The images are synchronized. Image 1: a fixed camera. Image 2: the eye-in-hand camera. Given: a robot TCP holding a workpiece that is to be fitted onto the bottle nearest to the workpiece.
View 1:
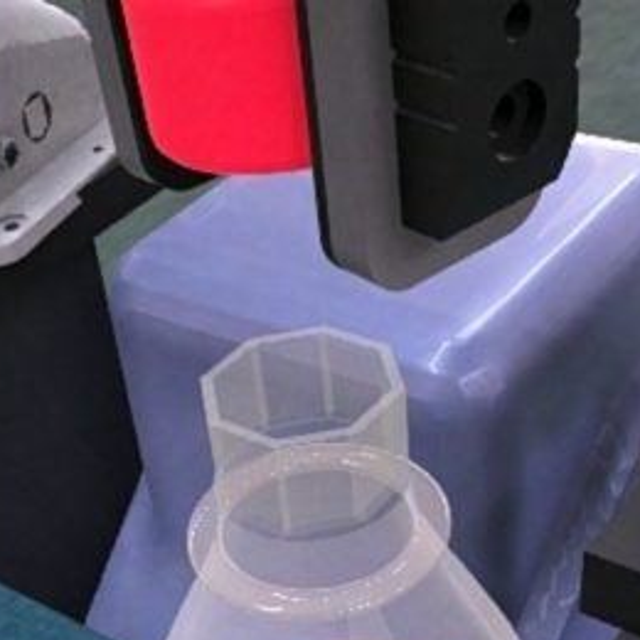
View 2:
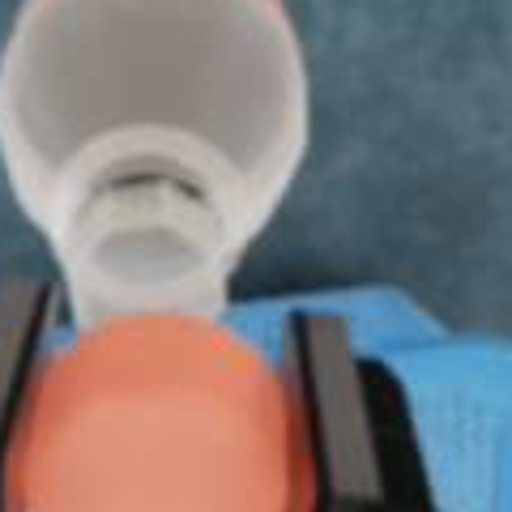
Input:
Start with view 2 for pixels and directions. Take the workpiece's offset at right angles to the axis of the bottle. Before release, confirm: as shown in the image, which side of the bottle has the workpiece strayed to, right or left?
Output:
Right

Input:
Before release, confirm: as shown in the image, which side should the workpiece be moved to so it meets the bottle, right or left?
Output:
Left

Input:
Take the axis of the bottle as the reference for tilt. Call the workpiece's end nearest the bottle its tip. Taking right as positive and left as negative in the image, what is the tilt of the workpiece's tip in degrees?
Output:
3.6°

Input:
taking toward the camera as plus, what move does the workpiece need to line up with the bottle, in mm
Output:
-2 mm
